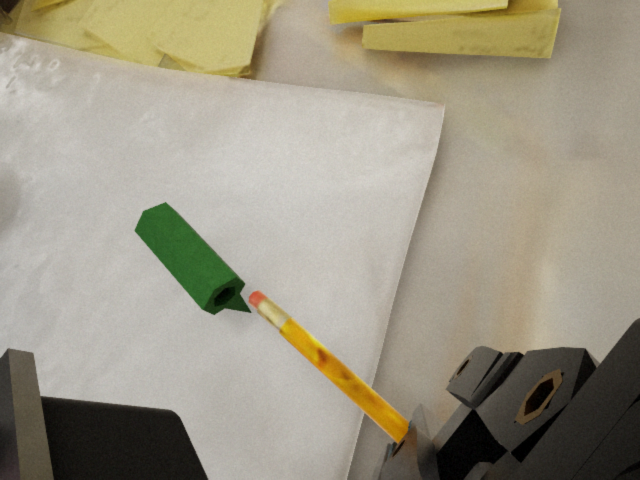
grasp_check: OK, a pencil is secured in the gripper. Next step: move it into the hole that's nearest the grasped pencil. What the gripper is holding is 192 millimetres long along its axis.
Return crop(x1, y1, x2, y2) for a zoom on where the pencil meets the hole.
crop(170, 230, 320, 380)
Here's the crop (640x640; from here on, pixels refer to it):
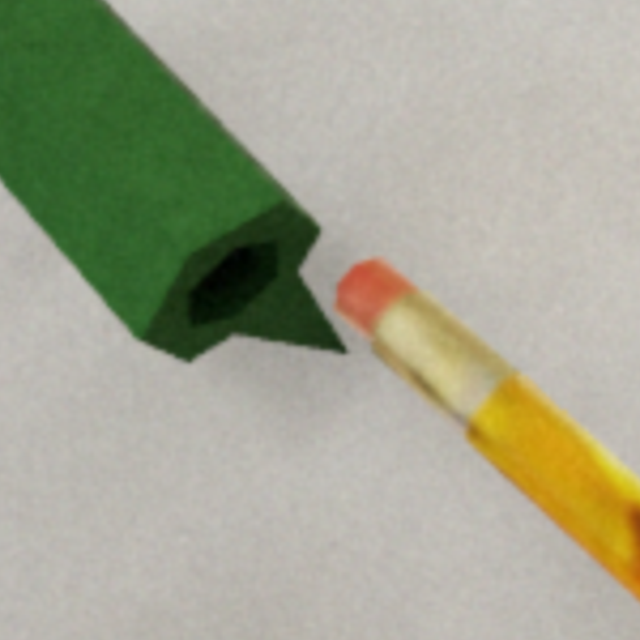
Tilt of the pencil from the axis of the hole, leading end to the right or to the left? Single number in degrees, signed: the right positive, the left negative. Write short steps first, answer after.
Leading end at (351, 277)
30 mm back along its center line: (581, 486)
If it were straight, that would be at (562, 499)
The difference has a component of 23.1 px to the right
At about 11.37 px/mm, that's 23.1 / 11.37 = 2.0 mm
Its back end leans asin(2.0 / 30) = 4° that way, so its leading end points to the left
Answer: -4
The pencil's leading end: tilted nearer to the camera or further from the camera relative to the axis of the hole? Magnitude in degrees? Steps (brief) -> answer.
If it were straight, the pencil would be seen about 66° from end-on
It's seen about 69° from end-on
Its back end leans 69 - 66 = 3° further from the camera, so its leading end points nearer to the camera
Answer: Nearer, 3 degrees
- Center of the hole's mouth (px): (234, 283)
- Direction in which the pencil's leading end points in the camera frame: [-0.74, -0.59, 0.32]
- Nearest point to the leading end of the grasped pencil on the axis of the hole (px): (286, 340)
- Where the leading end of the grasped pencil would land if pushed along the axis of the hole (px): (298, 221)
